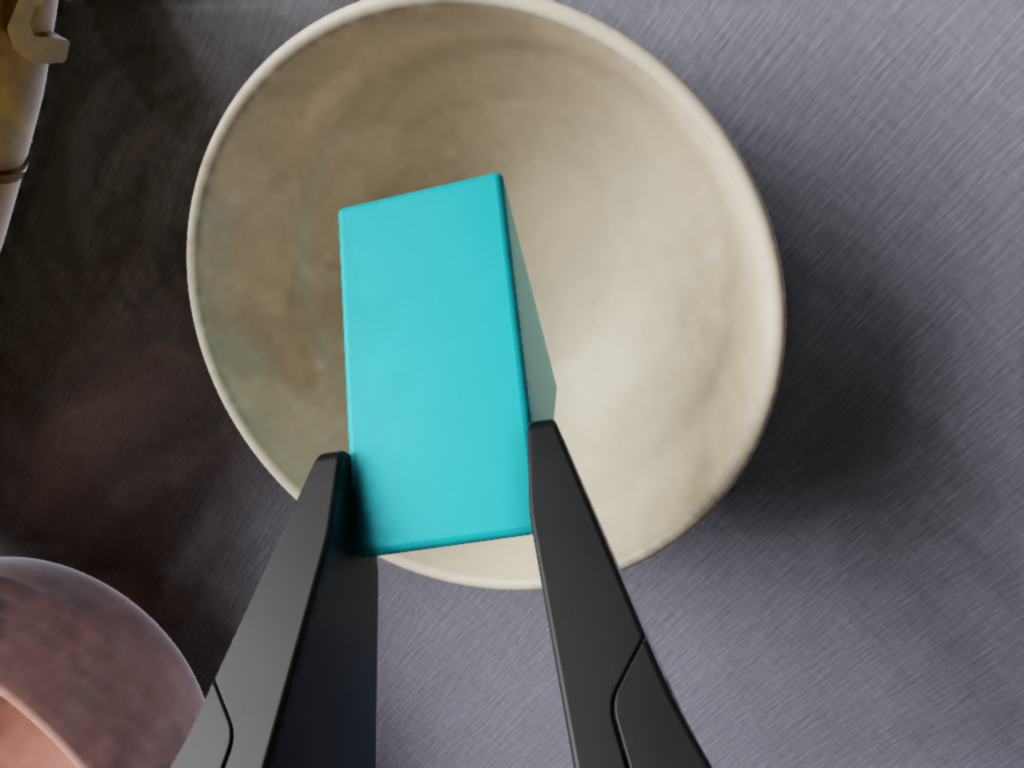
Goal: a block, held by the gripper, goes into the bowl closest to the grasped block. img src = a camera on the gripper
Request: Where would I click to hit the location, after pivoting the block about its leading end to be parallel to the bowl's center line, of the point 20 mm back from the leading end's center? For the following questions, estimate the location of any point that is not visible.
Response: [409, 340]
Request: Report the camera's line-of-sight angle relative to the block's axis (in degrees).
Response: 24.6
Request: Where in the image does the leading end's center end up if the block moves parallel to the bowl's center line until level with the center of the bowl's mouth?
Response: [470, 287]
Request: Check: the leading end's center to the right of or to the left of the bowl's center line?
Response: right
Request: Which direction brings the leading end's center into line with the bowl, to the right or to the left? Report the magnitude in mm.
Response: 2.8 mm left
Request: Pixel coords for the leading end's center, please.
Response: [453, 302]
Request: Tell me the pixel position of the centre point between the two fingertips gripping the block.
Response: [434, 449]
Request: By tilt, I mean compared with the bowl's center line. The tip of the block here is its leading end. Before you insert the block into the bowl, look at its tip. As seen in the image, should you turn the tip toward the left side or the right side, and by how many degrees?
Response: The right side, 10.1 degrees
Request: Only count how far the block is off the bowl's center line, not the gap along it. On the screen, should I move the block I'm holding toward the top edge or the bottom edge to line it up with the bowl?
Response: bottom
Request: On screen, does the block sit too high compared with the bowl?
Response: Yes
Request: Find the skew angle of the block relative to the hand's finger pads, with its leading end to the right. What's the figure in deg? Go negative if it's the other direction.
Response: 0.5
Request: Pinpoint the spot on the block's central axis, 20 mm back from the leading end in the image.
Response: [432, 352]
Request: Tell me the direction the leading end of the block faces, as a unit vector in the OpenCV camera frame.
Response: [0.10, -0.47, 0.88]
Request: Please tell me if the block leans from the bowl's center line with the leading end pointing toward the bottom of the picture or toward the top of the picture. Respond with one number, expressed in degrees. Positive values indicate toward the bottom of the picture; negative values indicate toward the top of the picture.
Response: -5.1
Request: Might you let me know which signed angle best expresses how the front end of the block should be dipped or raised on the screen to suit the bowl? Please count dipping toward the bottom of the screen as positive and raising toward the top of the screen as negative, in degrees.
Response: +5.1°
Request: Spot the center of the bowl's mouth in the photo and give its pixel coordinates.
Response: [457, 331]
